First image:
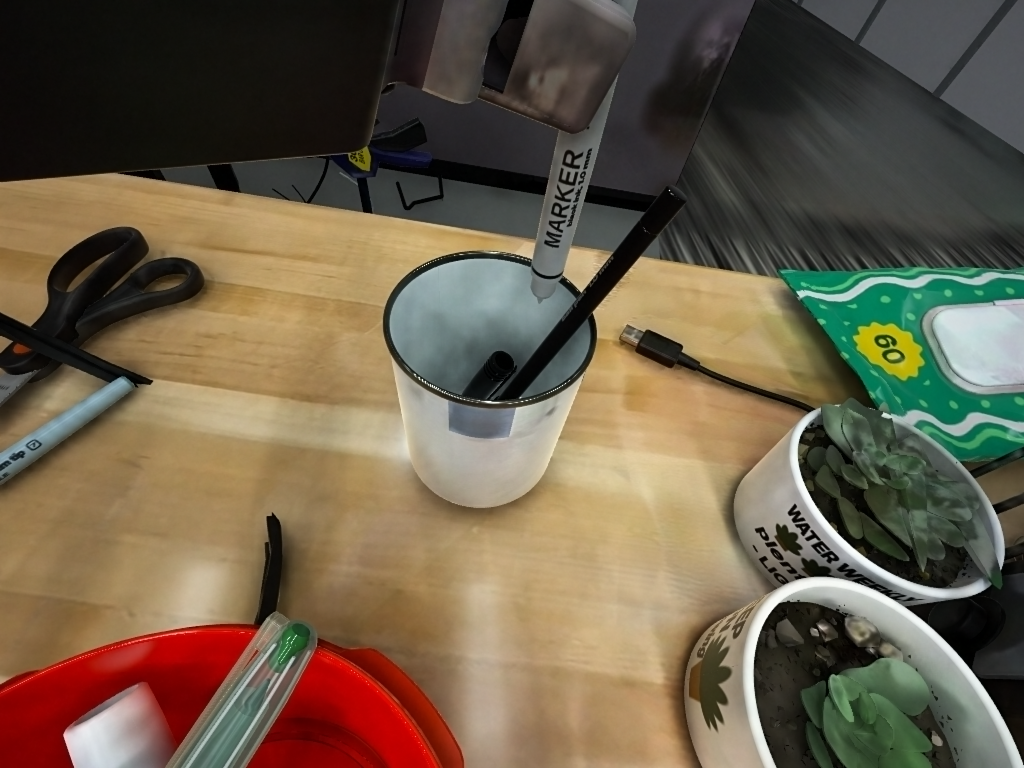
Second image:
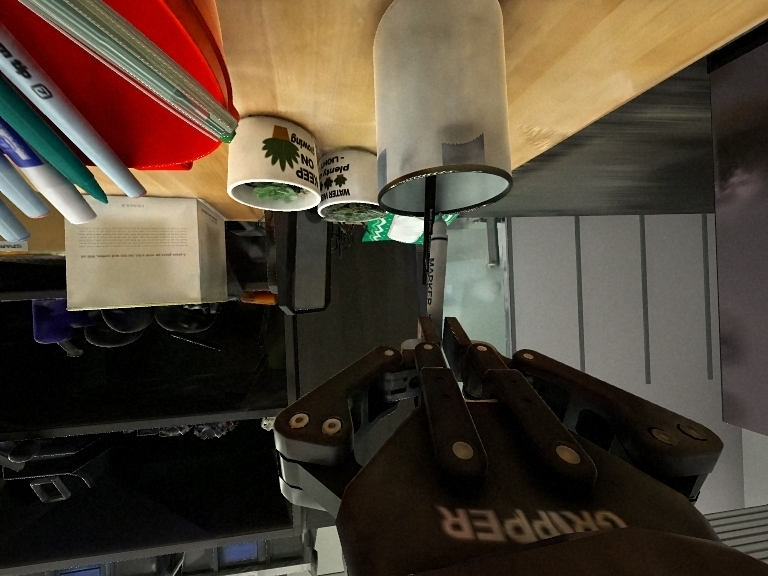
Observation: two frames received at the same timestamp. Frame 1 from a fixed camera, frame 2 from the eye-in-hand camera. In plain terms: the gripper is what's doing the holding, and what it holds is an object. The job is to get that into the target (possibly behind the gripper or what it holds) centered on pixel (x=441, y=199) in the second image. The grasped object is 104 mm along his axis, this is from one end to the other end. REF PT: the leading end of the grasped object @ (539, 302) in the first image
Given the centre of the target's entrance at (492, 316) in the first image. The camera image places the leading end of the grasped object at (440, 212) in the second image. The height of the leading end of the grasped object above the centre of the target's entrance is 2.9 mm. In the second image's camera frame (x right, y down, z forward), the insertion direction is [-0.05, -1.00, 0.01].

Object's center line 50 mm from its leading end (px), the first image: (570, 173)
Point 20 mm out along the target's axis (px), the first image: (497, 270)
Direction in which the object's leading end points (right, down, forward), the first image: [-0.11, 0.51, 0.85]
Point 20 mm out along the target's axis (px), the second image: (443, 233)
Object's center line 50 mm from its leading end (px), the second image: (436, 290)
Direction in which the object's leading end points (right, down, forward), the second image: [0.05, -1.00, 0.02]
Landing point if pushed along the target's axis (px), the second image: (440, 208)
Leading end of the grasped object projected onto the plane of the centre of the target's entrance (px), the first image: (538, 308)
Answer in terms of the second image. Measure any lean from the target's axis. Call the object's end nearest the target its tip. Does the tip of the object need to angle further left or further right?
Further left
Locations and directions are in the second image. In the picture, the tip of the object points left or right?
right
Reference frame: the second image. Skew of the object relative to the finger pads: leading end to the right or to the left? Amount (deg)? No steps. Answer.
Right, 1°
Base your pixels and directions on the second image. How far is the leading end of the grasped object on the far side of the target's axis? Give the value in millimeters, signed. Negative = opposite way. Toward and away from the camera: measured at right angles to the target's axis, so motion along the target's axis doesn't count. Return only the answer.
17.0
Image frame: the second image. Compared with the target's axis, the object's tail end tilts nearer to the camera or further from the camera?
Nearer
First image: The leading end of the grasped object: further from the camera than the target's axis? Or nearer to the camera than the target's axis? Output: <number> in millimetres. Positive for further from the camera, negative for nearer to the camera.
7.3
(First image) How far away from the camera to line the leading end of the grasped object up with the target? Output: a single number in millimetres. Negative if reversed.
-7.3
